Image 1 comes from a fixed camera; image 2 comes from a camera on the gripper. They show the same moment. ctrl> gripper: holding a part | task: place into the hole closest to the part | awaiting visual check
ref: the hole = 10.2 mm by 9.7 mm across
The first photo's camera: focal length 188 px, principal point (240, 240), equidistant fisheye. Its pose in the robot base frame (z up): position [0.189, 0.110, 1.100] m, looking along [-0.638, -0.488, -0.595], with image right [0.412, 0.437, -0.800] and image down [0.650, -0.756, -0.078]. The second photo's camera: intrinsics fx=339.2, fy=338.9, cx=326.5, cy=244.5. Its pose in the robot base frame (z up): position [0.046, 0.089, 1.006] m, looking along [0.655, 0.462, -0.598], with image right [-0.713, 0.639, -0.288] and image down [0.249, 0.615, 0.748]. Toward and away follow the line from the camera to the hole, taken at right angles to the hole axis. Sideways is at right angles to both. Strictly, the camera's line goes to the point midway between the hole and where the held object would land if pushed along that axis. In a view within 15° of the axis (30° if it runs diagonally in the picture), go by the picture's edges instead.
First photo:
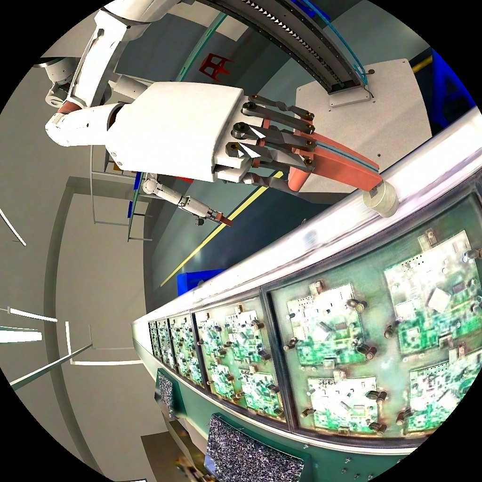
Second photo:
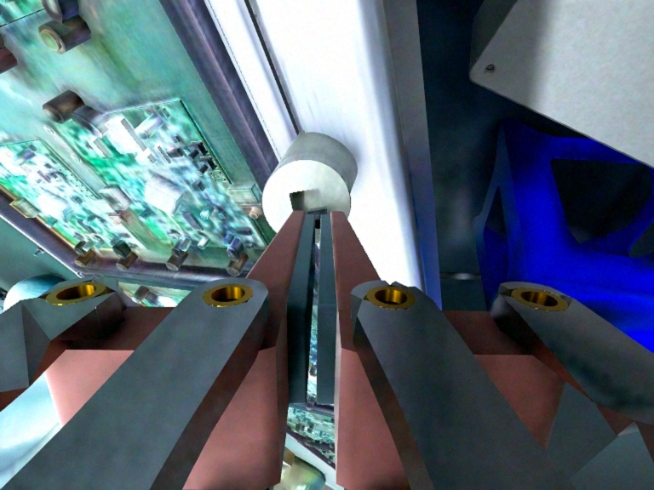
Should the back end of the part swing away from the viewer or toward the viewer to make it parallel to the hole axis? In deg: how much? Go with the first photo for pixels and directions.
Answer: Hard to tell from this view: somewhere between 31 degrees toward and 11 degrees away. I'd look again from closer, or from another side.
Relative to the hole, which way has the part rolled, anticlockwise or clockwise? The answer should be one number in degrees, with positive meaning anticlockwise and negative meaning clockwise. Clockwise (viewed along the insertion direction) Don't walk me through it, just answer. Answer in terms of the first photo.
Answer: -1
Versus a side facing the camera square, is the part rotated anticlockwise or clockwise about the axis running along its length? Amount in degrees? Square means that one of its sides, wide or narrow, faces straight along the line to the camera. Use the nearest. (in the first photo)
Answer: Hard to tell from this view: somewhere between 45 degrees clockwise and 9 degrees anticlockwise. A closer look or another angle would help.
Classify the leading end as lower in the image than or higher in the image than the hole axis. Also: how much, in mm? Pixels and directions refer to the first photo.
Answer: 5.1 mm higher
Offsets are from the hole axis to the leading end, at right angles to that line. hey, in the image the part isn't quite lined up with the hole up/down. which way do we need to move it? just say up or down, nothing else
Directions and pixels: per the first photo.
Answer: down
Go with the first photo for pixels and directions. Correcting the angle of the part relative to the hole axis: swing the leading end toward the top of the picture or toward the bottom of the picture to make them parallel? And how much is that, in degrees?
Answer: Unclear from this view: somewhere between 16 degrees up and 27 degrees down. I'd look again from closer, or from another side.
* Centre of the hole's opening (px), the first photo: (373, 191)
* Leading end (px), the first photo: (374, 185)
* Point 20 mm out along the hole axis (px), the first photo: (357, 182)
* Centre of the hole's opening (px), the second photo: (306, 204)
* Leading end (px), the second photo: (318, 214)
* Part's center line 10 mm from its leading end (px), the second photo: (318, 223)
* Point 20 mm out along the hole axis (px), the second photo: (303, 224)
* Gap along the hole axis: 1.1 mm
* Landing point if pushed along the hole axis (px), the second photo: (318, 213)
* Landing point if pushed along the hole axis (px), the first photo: (375, 186)
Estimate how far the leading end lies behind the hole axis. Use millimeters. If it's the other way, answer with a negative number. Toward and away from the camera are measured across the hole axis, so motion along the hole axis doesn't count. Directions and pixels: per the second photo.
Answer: 2.8
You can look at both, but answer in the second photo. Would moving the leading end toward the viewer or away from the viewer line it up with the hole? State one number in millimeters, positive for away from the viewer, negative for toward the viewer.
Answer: -2.8
